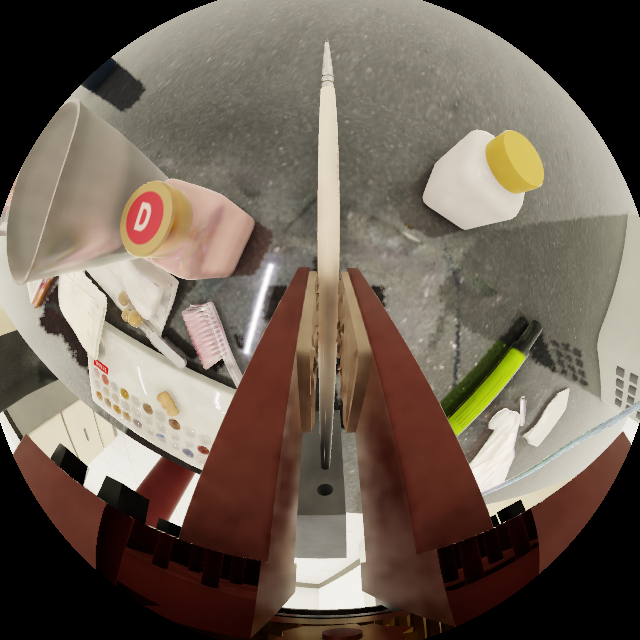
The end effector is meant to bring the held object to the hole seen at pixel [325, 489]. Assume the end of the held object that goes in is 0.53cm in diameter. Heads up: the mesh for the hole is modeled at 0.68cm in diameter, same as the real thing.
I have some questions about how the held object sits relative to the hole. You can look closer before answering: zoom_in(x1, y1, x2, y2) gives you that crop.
zoom_in(260, 390, 380, 510)
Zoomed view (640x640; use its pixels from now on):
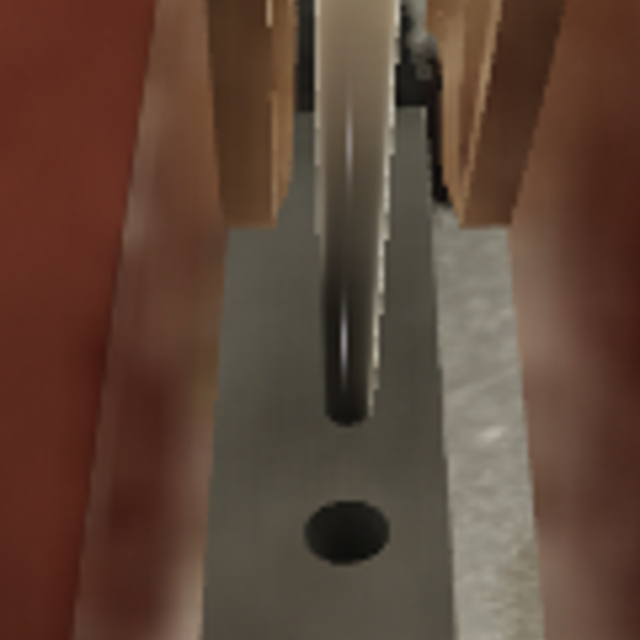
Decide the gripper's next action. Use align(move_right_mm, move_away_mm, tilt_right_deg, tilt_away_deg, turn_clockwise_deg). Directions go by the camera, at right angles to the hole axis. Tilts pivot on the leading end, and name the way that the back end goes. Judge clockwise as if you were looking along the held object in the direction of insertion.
align(-1.2, -9.1, -5, 3, 0)
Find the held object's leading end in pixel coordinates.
(347, 417)
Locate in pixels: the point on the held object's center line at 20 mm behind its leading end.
(351, 253)
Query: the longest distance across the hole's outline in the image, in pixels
86
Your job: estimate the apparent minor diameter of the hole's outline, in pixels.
63
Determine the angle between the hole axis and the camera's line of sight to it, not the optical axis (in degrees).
36
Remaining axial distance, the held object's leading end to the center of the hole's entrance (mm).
4.7 mm
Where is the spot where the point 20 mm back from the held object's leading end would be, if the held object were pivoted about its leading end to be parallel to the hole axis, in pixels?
(328, 246)
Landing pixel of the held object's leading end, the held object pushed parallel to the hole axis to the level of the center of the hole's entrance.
(351, 450)
